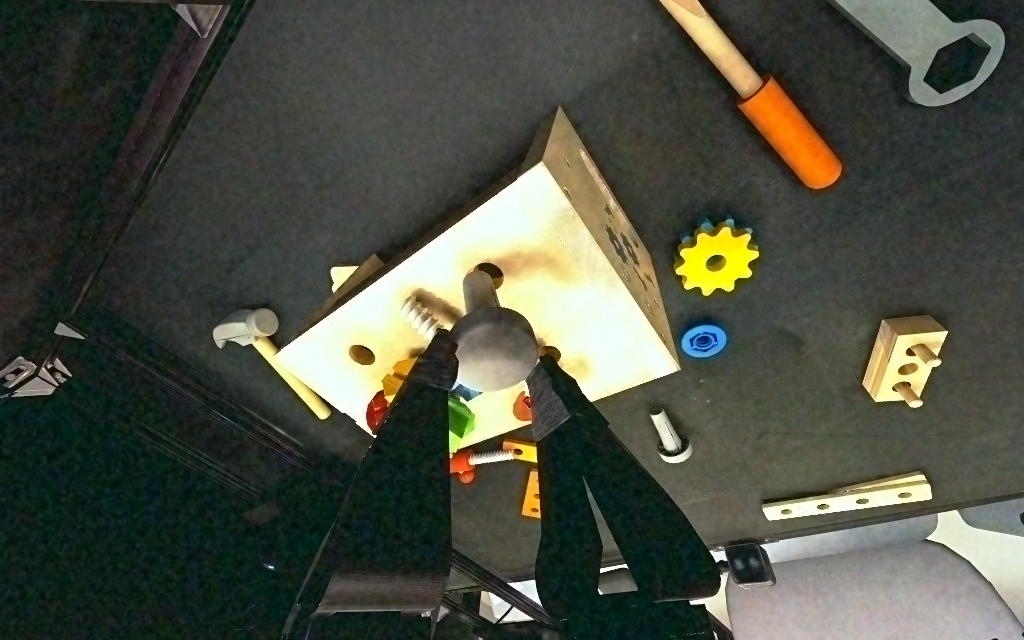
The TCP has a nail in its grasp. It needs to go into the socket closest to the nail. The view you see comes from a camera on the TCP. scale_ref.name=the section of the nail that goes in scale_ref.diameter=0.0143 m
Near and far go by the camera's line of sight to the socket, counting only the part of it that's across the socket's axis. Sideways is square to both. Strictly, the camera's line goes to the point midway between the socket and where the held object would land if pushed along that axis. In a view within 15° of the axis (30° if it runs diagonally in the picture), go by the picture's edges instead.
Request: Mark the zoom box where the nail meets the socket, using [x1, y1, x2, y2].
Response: [390, 240, 530, 380]
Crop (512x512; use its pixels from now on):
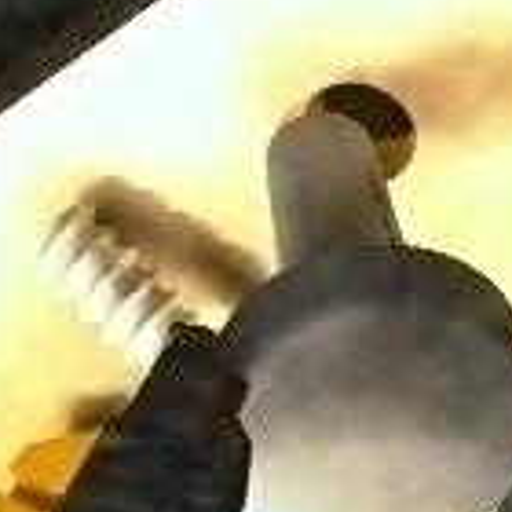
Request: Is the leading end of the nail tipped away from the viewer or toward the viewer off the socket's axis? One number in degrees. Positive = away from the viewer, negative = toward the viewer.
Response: +9
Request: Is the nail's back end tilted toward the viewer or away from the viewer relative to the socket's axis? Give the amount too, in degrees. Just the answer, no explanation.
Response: toward, 9°
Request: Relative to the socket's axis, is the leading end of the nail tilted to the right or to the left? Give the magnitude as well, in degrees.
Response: left, 17°
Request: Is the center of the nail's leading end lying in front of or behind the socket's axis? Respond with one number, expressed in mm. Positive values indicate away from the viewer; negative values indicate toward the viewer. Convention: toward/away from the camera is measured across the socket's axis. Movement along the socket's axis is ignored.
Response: +1.5
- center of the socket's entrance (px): (357, 135)
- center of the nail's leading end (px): (319, 159)
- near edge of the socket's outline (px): (376, 87)
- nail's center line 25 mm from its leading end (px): (344, 268)
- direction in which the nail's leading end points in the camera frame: [-0.18, -0.56, 0.81]
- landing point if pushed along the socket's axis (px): (330, 135)
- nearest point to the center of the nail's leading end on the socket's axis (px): (347, 160)
